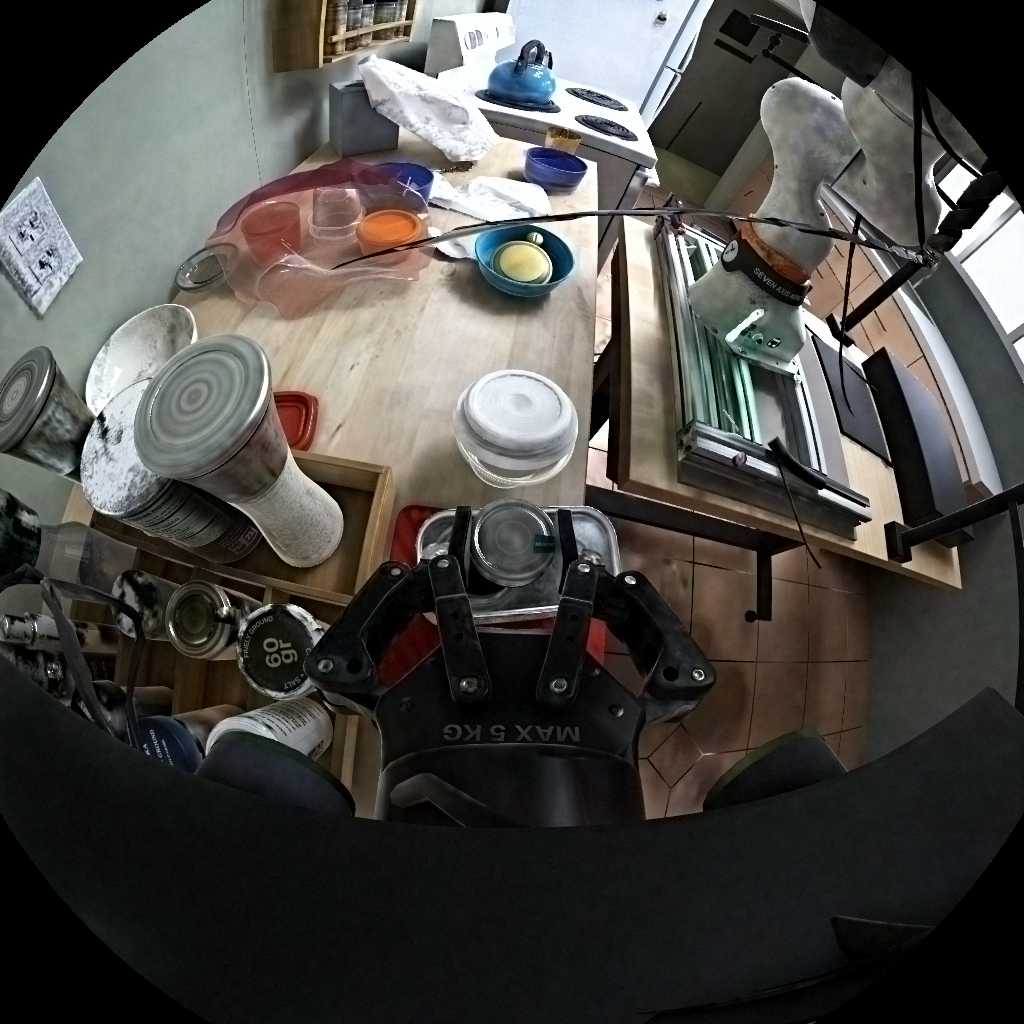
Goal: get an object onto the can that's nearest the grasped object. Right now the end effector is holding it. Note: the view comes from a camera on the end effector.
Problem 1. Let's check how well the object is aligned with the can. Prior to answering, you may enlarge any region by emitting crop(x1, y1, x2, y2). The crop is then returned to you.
crop(360, 410, 590, 640)
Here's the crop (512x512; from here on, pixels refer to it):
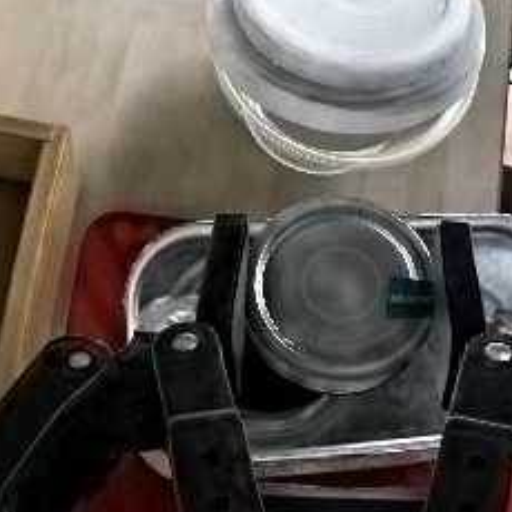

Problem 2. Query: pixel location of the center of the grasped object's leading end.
(336, 304)

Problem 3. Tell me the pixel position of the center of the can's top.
(269, 330)

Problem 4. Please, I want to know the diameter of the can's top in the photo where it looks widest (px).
167 px

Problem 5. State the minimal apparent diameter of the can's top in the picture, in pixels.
160 px

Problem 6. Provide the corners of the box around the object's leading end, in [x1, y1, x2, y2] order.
[242, 220, 429, 395]

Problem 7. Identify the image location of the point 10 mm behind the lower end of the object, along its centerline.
(340, 288)

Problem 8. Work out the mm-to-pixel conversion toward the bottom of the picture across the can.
4.3

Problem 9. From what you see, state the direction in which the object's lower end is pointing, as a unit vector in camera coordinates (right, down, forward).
[-0.09, 0.43, 0.90]

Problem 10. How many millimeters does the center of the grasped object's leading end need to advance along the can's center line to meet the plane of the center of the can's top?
Unclear when looking along the axis: about 0 to 14 mm. A look from the side would help.

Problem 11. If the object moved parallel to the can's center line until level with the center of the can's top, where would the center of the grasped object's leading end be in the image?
(331, 310)

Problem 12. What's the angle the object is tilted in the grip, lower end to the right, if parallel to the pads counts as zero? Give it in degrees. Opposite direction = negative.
-3

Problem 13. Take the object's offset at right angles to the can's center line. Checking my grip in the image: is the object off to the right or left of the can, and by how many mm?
Right, 14 mm

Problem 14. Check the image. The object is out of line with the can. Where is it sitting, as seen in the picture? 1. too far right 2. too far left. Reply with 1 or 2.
1

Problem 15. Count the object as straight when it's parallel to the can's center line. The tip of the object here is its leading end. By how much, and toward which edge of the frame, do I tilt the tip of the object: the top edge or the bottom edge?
7° toward the top edge

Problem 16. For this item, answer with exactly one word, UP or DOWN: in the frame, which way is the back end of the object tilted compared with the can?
UP

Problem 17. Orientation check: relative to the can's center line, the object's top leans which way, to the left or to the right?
Left

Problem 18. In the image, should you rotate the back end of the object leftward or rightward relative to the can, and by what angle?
Rightward, 7°

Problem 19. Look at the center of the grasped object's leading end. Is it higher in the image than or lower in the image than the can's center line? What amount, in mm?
Higher, 6 mm

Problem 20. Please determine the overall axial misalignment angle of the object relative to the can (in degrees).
10°
